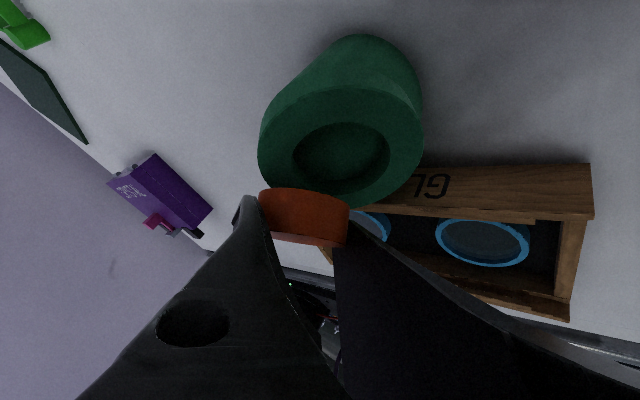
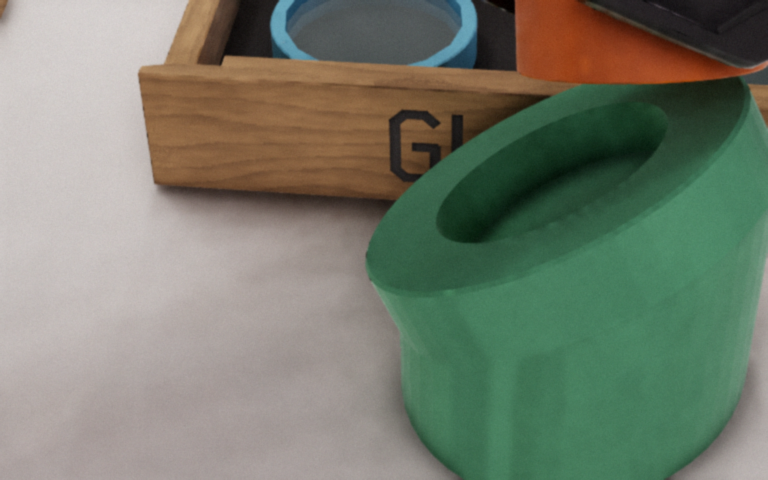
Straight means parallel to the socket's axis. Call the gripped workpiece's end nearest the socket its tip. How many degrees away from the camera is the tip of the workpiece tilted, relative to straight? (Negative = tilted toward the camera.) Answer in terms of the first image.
-23°
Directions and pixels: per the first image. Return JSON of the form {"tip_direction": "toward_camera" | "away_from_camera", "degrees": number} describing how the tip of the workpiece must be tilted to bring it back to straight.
{"tip_direction": "away_from_camera", "degrees": 23}
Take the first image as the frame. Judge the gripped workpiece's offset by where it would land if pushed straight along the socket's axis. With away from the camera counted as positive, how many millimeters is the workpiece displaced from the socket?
10.8 mm
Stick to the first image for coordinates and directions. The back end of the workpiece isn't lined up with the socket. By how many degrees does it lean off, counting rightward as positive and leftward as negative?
-13°
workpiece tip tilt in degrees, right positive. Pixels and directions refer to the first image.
13
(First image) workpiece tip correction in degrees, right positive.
-13
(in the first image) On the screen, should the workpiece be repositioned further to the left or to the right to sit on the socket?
It should be repositioned further to the right.
